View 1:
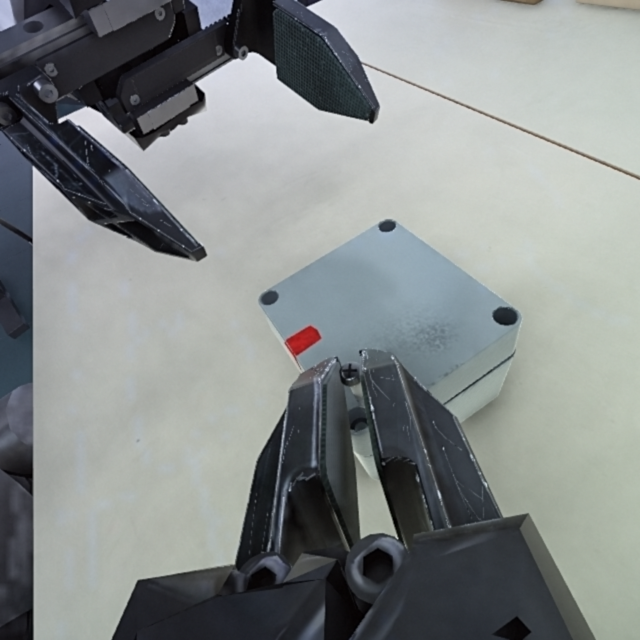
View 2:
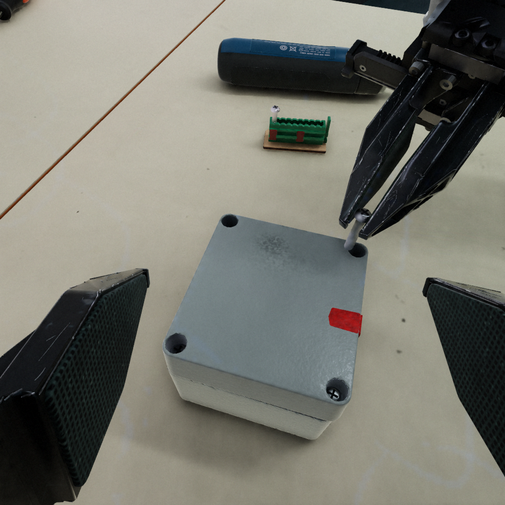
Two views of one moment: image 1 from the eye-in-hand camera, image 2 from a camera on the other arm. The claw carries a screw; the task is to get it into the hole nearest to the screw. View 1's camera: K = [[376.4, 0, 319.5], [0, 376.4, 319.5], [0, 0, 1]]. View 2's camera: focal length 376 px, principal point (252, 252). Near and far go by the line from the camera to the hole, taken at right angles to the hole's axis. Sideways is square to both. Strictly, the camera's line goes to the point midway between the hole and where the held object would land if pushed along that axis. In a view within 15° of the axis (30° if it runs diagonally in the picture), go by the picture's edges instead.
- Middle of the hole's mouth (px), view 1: (357, 418)
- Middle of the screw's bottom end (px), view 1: (365, 402)
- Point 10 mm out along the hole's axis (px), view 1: (352, 405)
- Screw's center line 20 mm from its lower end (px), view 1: (352, 376)
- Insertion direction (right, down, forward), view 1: [0.22, 0.58, 0.78]
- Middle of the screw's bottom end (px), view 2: (347, 247)
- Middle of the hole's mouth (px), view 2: (357, 250)
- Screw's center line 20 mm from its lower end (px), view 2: (361, 218)
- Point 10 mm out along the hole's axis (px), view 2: (362, 236)
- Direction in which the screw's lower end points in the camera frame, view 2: [-0.09, 0.61, 0.79]
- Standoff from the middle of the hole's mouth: 2 mm
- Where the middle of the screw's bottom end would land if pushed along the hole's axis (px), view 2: (346, 250)
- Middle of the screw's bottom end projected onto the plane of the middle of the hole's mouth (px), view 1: (366, 405)
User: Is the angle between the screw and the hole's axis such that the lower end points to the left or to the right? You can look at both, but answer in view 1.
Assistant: Right
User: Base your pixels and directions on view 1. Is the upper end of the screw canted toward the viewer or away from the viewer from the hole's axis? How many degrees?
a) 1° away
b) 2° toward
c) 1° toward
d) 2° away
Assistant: b
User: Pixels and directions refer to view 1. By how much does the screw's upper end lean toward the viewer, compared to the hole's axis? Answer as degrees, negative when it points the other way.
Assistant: 2
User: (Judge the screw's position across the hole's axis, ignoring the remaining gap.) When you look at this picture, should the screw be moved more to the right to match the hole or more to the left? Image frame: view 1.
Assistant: left
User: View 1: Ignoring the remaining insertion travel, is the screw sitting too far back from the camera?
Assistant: Yes.
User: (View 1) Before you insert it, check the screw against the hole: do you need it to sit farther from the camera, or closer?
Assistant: Closer
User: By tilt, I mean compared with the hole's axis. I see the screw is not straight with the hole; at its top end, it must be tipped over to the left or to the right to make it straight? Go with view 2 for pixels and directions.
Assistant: It must be tipped to the left.
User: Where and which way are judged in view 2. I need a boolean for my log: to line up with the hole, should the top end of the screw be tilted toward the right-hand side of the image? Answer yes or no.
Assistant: no
